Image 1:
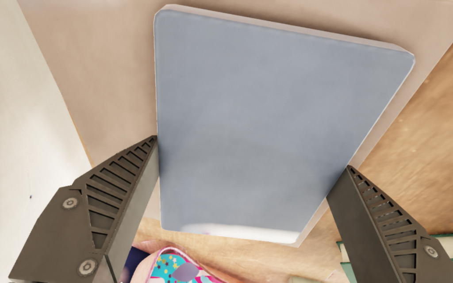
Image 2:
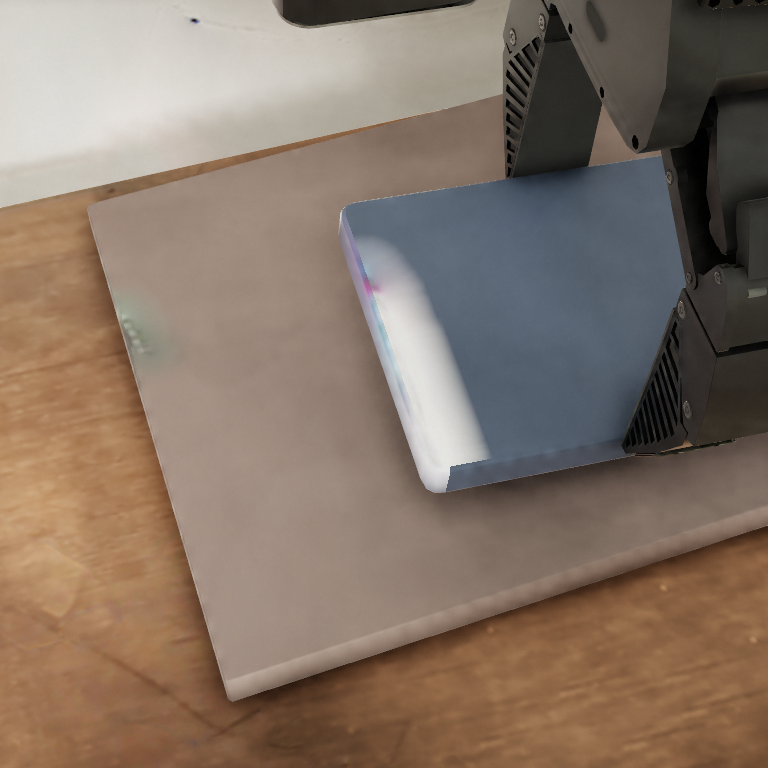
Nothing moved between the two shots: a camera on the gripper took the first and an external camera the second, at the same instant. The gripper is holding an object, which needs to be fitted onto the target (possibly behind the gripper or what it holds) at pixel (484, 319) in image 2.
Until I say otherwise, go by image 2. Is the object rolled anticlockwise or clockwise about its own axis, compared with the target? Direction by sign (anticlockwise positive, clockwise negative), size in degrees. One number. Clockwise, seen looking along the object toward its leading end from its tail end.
-3

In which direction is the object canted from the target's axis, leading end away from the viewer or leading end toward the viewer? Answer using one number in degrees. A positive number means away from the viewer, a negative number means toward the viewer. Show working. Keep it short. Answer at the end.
Leading end at (602,317)
10 mm back along its center line: (608,298)
If it were straight, that would be at (604,296)
The difference has a component of 1.4 px toward the viewer
At about 2.36 px/mm, that's 1.4 / 2.36 = 0.6 mm
Its tail end leans asin(0.6 / 10) = 3° that way, so its leading end points away from the viewer
So: 3

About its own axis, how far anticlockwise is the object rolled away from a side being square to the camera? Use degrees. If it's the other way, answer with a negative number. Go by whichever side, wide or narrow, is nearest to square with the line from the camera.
34

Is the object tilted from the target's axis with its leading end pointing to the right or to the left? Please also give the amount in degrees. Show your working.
Leading end at (602,317)
10 mm back along its center line: (608,298)
If it were straight, that would be at (604,296)
The difference has a component of 4.3 px to the right
At about 3.2 px/mm, that's 4.3 / 3.2 = 1.3 mm
Its tail end leans asin(1.3 / 10) = 7° that way, so its leading end points to the left
So: Left, 7°

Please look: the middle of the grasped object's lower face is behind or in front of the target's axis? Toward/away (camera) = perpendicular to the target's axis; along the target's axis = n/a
In front

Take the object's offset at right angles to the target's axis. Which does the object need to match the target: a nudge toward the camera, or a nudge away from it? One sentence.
It needs a nudge away from the camera.
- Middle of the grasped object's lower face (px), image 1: (248,155)
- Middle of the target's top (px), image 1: (211,161)
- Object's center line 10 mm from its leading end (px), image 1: (249,167)
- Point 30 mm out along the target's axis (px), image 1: (202,195)
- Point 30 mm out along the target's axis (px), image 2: (485,257)
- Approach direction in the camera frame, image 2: [0.03, 0.63, 0.78]
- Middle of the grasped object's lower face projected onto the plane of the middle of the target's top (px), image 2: (599,348)
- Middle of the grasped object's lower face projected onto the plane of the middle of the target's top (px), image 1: (250,138)

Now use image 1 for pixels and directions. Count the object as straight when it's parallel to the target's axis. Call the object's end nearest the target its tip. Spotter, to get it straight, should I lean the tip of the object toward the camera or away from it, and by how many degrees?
Toward the camera, 6°

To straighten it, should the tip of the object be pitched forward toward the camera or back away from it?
The tip should be pitched forward toward the camera.
